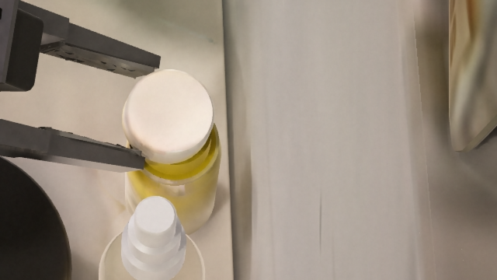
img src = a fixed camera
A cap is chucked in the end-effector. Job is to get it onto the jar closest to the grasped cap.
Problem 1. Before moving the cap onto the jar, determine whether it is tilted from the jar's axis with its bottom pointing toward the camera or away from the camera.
Away

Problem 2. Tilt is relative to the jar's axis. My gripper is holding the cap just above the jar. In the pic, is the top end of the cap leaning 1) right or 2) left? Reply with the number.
1

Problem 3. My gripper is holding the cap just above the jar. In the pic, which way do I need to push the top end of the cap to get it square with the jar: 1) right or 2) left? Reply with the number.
2

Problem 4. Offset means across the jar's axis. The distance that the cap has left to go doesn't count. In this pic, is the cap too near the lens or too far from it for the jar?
Too far

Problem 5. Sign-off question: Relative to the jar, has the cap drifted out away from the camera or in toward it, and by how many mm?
Out away from the camera, 1.2 mm
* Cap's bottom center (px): (166, 121)
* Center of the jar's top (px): (175, 130)
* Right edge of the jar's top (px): (212, 133)
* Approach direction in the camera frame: [-0.06, 0.36, 0.93]
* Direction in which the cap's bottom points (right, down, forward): [-0.16, 0.23, 0.96]
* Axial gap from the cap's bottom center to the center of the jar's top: 5.2 mm
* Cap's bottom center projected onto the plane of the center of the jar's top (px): (165, 126)
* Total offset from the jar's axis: 3.6 mm
